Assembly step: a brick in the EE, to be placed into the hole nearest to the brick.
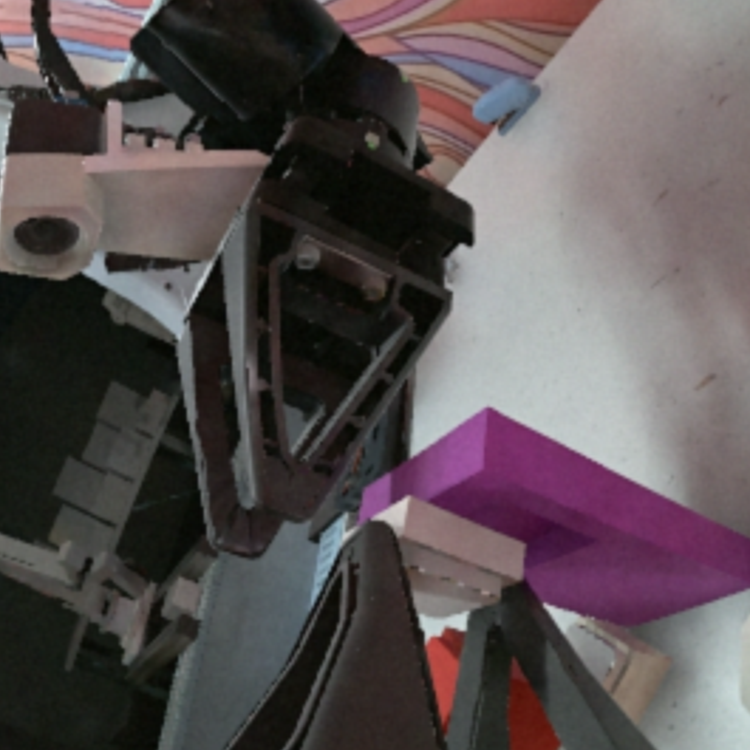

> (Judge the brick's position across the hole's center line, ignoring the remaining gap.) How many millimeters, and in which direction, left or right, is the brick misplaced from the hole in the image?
18.2 mm, left
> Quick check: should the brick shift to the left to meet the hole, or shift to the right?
It should shift to the right.
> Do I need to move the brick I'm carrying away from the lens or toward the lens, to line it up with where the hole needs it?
I need to move it away from the lens.
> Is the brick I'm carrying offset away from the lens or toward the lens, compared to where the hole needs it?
It's offset toward the lens.
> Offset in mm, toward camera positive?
7.4 mm
